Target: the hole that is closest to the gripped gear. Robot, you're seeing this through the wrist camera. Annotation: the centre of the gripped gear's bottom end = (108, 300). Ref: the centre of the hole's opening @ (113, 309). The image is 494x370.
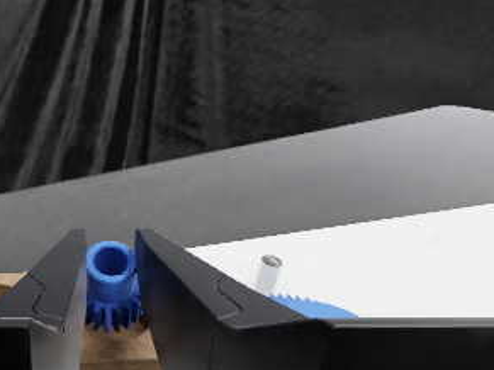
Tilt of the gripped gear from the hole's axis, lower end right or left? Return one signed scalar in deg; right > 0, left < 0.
0
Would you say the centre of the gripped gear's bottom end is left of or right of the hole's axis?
left
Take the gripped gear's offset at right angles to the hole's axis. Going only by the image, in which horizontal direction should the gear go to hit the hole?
Rightward
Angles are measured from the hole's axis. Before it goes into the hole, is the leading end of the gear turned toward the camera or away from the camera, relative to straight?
away
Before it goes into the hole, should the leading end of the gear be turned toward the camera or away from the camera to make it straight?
toward
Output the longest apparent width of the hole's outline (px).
79
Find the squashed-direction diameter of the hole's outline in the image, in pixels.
56
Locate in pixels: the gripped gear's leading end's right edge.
(143, 305)
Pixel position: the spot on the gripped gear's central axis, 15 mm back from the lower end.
(110, 272)
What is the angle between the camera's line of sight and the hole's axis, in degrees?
47
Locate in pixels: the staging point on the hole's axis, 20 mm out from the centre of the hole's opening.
(117, 259)
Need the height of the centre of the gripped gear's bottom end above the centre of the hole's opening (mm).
3
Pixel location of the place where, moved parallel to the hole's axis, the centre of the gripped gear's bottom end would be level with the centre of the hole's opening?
(107, 307)
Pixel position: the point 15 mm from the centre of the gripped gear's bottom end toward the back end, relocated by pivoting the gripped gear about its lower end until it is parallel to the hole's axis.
(111, 263)
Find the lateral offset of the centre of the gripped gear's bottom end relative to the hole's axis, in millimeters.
2
